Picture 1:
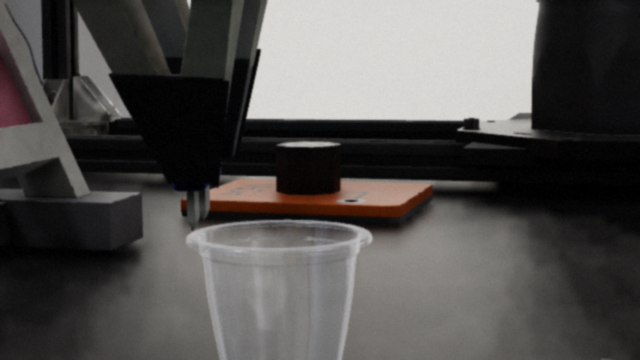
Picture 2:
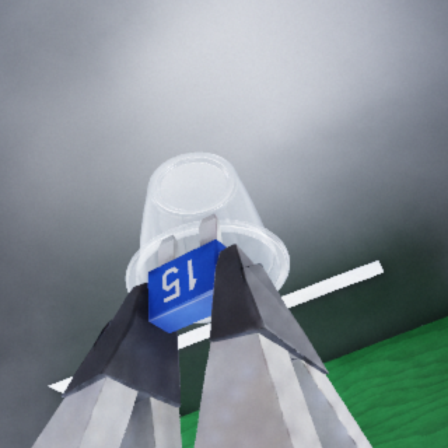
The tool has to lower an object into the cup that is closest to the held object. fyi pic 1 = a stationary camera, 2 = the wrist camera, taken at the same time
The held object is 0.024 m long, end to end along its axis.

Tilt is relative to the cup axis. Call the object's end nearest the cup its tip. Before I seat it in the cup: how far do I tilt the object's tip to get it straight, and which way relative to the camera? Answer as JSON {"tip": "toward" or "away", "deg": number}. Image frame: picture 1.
{"tip": "toward", "deg": 4}
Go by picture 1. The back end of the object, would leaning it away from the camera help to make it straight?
Yes
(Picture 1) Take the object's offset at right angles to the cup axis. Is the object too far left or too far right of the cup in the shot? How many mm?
Left, 19.1 mm
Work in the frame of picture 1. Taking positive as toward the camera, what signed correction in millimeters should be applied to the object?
+12.8 mm
